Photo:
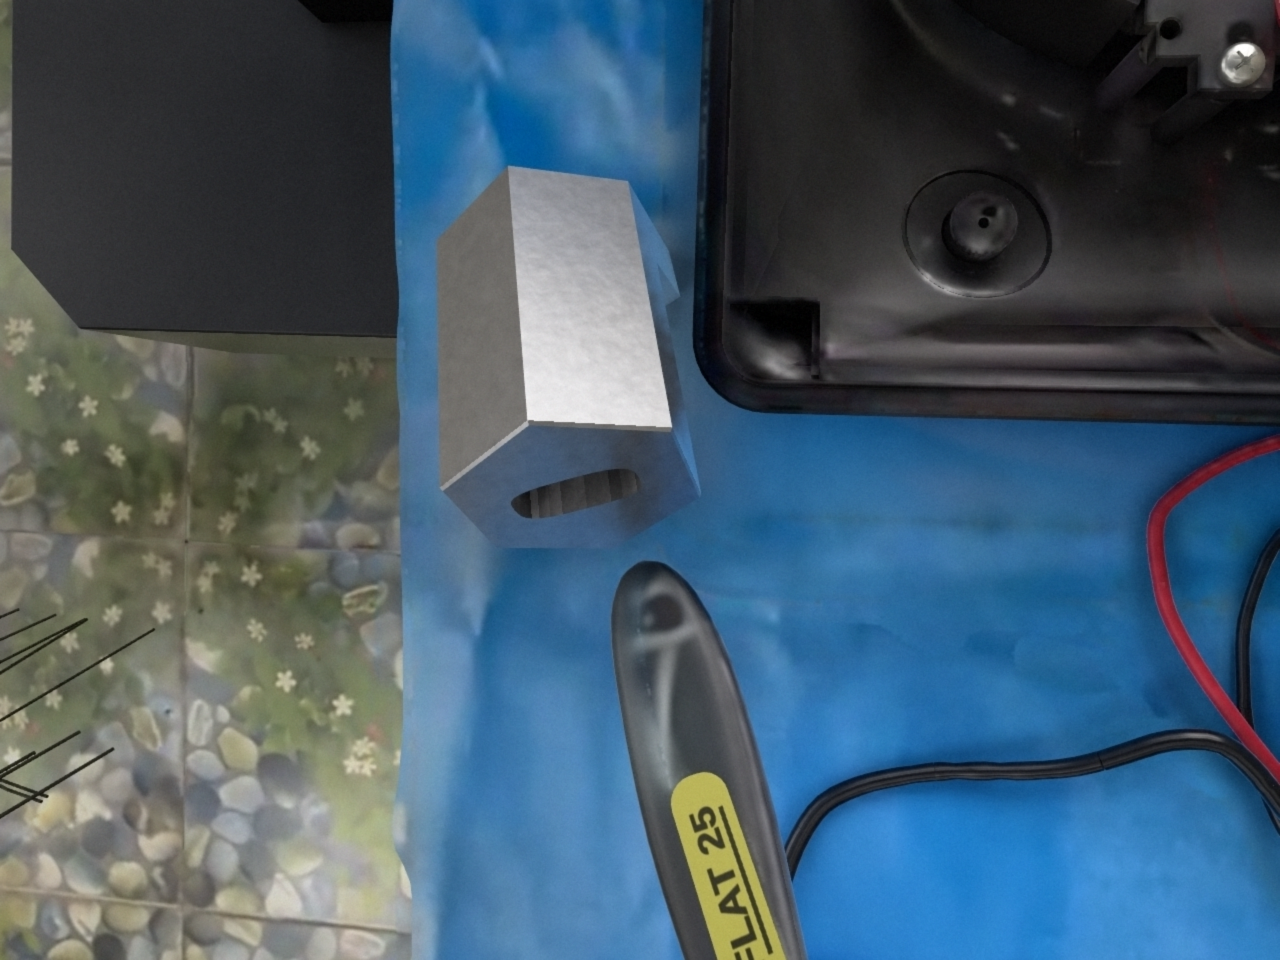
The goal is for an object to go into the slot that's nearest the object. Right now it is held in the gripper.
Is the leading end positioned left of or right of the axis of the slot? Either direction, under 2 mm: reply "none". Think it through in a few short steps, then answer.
Leading end at [642, 563], slot at [576, 494]
Gap along the axis ≈ 3.5 mm
Pushed straight in, it lands at [639, 546]
Its miss has a component of 56.1 px right
Scale that way ≈ 5.77 px/mm
Offset = 56.1 / 5.77 = 9.7 mm
So: right
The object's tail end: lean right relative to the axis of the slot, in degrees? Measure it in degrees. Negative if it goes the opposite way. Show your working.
Leading end at [642, 563]
50 mm back along its center line: [717, 848]
If it were straight, that would be at [684, 855]
The difference has a component of 34.1 px right
At about 6.55 px/mm, that's 34.1 / 6.55 = 5.2 mm
Its tail end leans asin(5.2 / 50) = 6° that way, so its leading end points left
So: 6
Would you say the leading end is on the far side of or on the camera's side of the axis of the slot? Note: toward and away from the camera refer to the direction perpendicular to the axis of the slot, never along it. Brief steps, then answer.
Leading end at [642, 563], slot at [576, 494]
Gap along the axis ≈ 3.5 mm
Pushed straight in, it lands at [639, 546]
Its miss has a component of 59.3 px away from the camera
Scale that way ≈ 2.79 px/mm
Offset = 59.3 / 2.79 = 21.3 mm
So: far side
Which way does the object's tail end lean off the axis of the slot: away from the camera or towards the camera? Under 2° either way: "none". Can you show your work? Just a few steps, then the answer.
Leading end at [642, 563]
50 mm back along its center line: [717, 848]
If it were straight, that would be at [684, 855]
The difference has a component of 0.5 px towards the camera
At about 1.1 px/mm, that's 0.5 / 1.1 = 0.5 mm
Its tail end leans asin(0.5 / 50) = 1° that way, so its leading end points away from the camera
So: none
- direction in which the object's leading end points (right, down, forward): [-0.23, -0.82, 0.52]
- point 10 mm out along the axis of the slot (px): [582, 548]
